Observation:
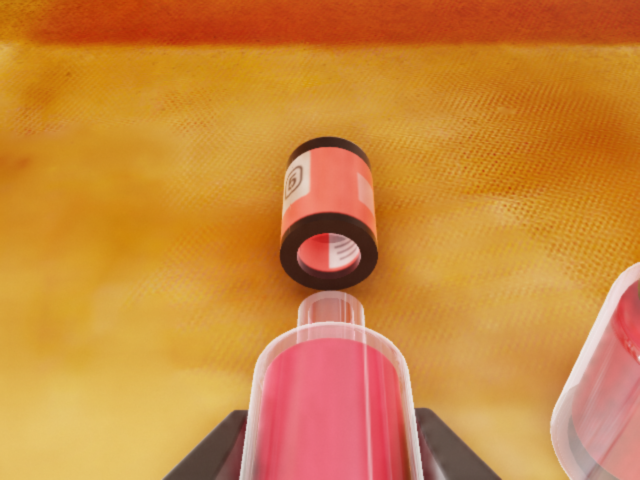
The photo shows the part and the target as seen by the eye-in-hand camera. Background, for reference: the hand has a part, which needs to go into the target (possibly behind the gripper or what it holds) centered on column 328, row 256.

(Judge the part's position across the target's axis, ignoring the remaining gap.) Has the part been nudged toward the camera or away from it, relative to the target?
Toward it
